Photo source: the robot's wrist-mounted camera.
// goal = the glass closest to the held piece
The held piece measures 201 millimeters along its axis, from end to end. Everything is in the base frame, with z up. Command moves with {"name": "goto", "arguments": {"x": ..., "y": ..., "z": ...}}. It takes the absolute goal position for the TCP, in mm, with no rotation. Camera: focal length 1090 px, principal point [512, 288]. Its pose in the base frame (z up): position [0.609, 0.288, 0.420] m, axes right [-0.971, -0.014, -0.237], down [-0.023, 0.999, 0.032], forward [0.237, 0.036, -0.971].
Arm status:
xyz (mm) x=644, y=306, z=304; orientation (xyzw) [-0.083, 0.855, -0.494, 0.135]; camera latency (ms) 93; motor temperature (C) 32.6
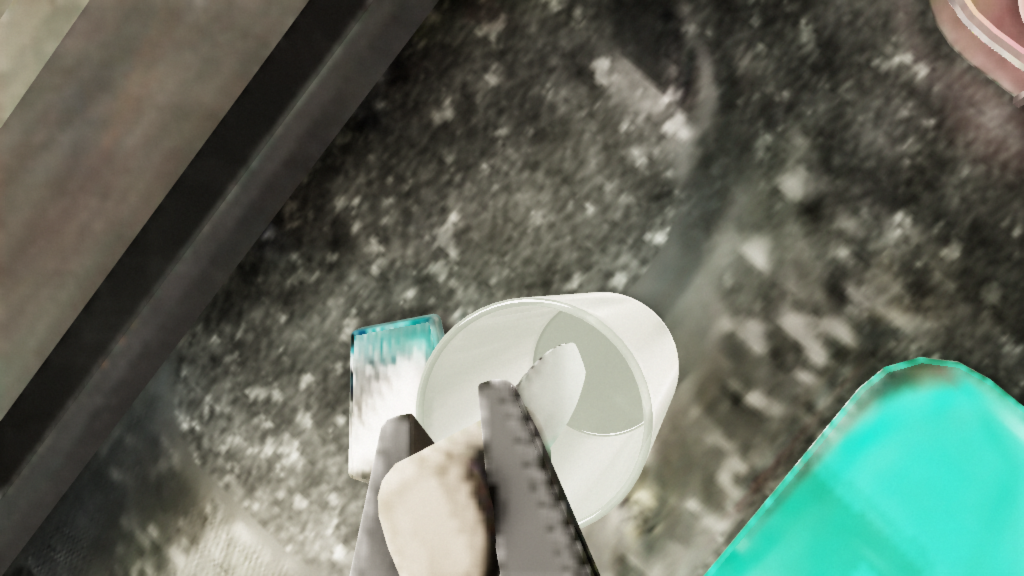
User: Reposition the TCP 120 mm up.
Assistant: {"name": "goto", "arguments": {"x": 644, "y": 306, "z": 424}}
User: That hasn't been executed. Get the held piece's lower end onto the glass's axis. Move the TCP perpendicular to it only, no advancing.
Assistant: {"name": "goto", "arguments": {"x": 658, "y": 323, "z": 304}}
